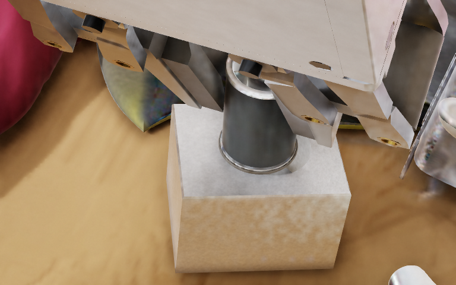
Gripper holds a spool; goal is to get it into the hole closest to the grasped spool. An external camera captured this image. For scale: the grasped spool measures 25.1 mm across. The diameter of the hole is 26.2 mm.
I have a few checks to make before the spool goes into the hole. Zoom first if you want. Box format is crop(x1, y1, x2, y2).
crop(160, 10, 330, 180)
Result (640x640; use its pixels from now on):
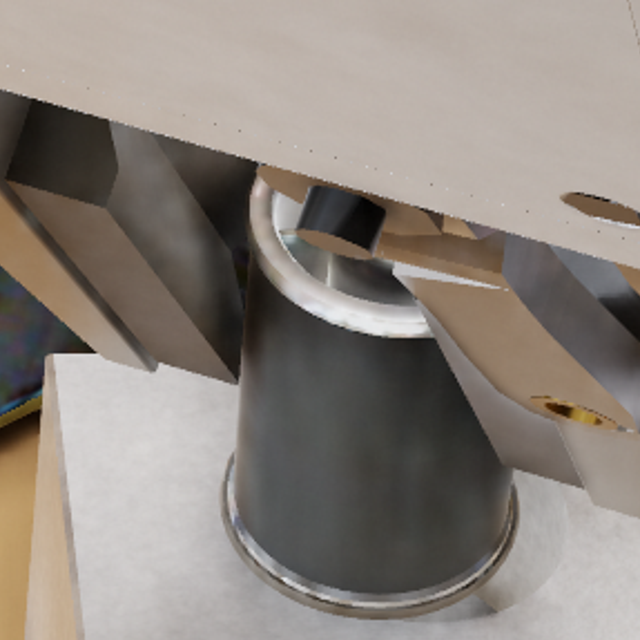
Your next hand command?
Swing the spool's tail end 3 degrees to the far side, pivoting on its bottom. Move the spool 4 mm right and 3 mm to the far side. Then slide it straight in.
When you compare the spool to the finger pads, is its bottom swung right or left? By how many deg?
left, 1 degree
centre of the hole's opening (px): (415, 510)
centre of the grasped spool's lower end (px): (369, 506)
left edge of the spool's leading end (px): (220, 485)
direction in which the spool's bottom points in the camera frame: [-0.05, 0.68, 0.74]
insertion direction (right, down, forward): [-0.09, 0.71, 0.70]
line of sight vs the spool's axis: 43 degrees
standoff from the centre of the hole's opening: 3 mm
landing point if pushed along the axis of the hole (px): (365, 528)
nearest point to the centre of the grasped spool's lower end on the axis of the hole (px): (418, 488)
